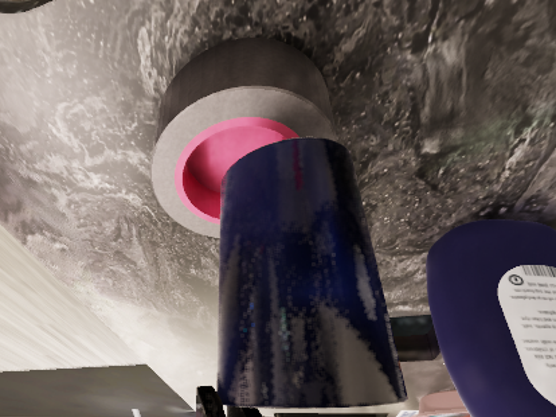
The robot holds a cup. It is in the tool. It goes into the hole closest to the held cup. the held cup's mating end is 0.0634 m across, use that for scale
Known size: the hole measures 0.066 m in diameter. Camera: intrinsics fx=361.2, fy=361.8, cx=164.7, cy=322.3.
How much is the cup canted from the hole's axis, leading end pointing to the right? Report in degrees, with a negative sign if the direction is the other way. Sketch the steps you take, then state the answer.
Leading end at [282, 175]
50 mm back along its center line: [292, 275]
If it were straight, that would be at [290, 259]
The difference has a component of 3.4 px to the right
At about 2.39 px/mm, that's 3.4 / 2.39 = 1.4 mm
Its tail end leans asin(1.4 / 50) = 2° that way, so its leading end points to the left
Answer: -2
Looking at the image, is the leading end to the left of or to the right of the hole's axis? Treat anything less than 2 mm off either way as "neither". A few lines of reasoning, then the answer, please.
Leading end at [282, 175], hole at [239, 180]
Gap along the axis ≈ 21.9 mm
Pushed straight in, it lands at [279, 145]
Its miss has a component of 42.0 px to the right
Scale that way ≈ 1.93 px/mm
Offset = 42.0 / 1.93 = 21.8 mm
Answer: right
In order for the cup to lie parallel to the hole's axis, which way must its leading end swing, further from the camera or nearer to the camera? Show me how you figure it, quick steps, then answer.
If it were straight, the cup would be seen about 42° from end-on
It's seen about 61° from end-on
Its tail end leans 61 - 42 = 19° further from the camera, so its leading end points nearer to the camera
Answer: further
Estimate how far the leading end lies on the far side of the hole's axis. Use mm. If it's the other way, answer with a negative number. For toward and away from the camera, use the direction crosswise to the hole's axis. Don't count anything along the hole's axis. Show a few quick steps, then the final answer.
Leading end at [282, 175], hole at [239, 180]
Gap along the axis ≈ 21.9 mm
Pushed straight in, it lands at [279, 145]
Its miss has a component of 27.9 px nearer to the camera
Scale that way ≈ 1.53 px/mm
Offset = 27.9 / 1.53 = 18.2 mm
Answer: -18.2
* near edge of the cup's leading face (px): [285, 137]
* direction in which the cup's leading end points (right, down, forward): [-0.04, -0.99, 0.15]
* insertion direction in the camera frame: [0.08, -0.89, 0.45]
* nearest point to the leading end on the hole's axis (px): [240, 208]
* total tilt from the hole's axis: 19 degrees
